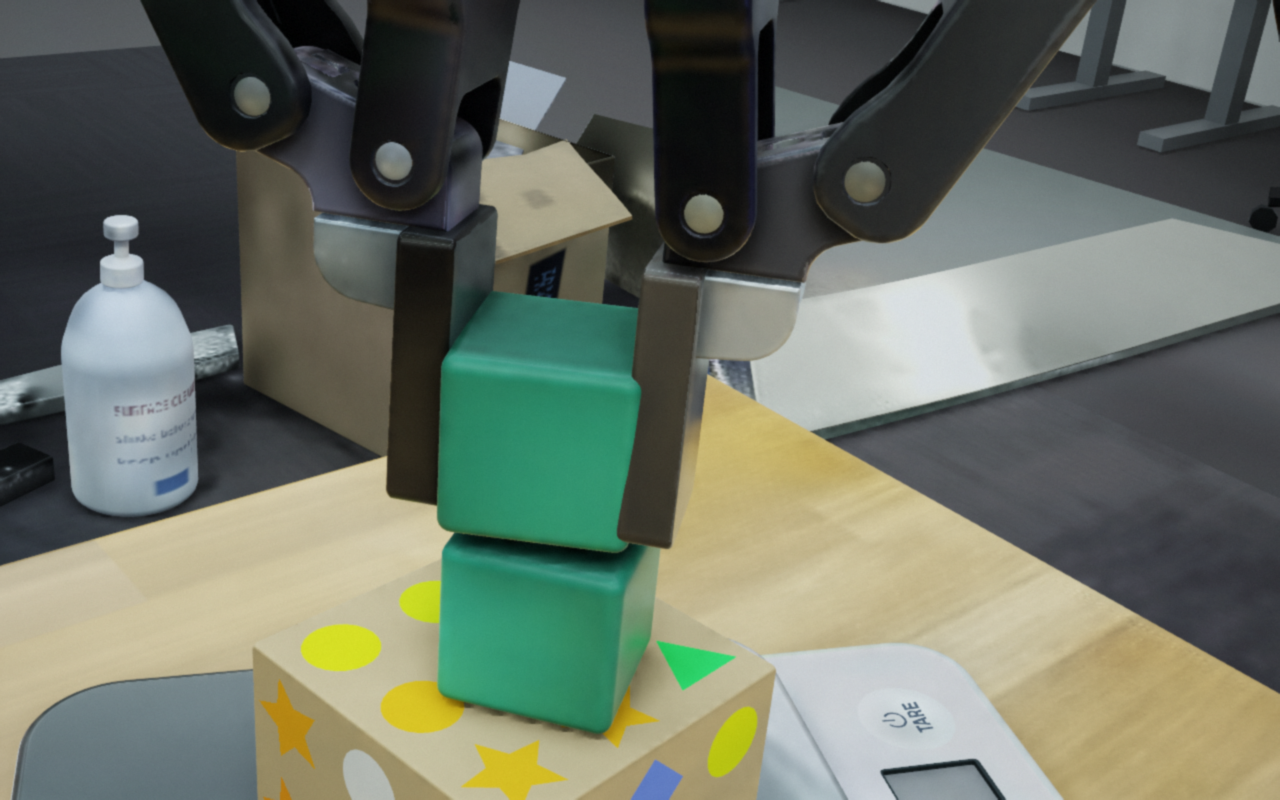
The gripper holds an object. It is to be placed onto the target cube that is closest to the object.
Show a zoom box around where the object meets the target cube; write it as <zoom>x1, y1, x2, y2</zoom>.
<zoom>210, 150, 700, 640</zoom>
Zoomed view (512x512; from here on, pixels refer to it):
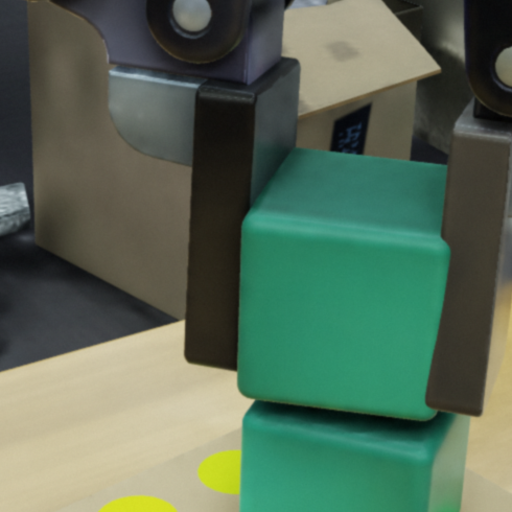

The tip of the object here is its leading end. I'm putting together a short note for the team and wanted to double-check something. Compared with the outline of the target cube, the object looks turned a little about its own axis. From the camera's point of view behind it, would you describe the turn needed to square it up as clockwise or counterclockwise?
Clockwise

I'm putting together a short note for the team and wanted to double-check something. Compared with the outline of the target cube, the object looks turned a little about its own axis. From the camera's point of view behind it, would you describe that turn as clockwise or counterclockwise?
Counterclockwise

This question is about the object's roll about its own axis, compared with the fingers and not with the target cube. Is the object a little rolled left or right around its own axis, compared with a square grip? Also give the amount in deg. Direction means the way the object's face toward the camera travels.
right, 5 deg

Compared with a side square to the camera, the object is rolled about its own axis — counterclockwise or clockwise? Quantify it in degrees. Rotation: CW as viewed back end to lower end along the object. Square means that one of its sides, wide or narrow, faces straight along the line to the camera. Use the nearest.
clockwise, 7 deg

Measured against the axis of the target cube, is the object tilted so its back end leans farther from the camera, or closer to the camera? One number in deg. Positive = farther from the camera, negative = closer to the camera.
0

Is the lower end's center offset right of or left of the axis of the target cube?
left

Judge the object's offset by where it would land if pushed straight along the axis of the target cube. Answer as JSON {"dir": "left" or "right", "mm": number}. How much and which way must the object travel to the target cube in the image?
{"dir": "right", "mm": 1.9}
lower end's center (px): (350, 366)
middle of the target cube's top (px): (363, 386)
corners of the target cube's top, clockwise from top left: (305, 326), (477, 361), (429, 455), (239, 413)
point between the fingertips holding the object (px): (351, 351)
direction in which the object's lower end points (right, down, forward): [-0.09, 0.90, 0.43]
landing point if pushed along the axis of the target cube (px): (349, 384)
